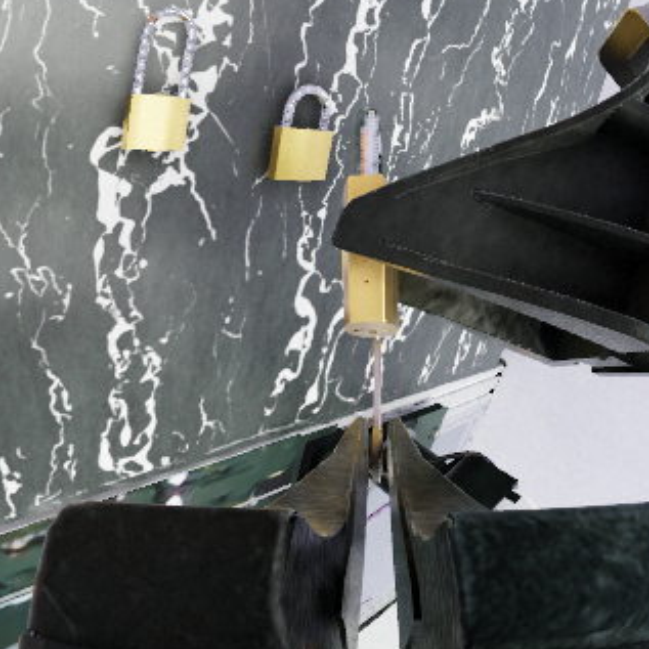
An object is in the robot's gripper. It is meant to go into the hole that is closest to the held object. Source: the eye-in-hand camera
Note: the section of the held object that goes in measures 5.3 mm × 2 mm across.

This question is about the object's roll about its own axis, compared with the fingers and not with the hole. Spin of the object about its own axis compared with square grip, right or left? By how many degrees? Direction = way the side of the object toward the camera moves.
Unclear from this view: somewhere between 31 deg left and 22 deg right. A closer look or another angle would help.
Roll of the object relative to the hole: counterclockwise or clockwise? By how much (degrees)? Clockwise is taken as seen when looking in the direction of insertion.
Hard to tell from this view: somewhere between 29 deg clockwise and 23 deg counterclockwise. I'd look again from closer, or from another side.
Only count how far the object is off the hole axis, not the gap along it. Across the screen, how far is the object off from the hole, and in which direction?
1.5 mm to the right
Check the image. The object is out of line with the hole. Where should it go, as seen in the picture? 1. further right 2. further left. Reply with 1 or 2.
2
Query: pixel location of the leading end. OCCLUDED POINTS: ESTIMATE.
(377, 338)
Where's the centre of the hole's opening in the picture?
(372, 331)
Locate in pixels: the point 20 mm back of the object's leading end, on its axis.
(377, 407)
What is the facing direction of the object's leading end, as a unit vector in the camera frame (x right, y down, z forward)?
[0.00, -1.00, -0.02]
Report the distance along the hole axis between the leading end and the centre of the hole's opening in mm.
2.1 mm
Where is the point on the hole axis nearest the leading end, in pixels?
(372, 338)
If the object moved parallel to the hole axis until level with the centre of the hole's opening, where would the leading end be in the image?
(377, 331)
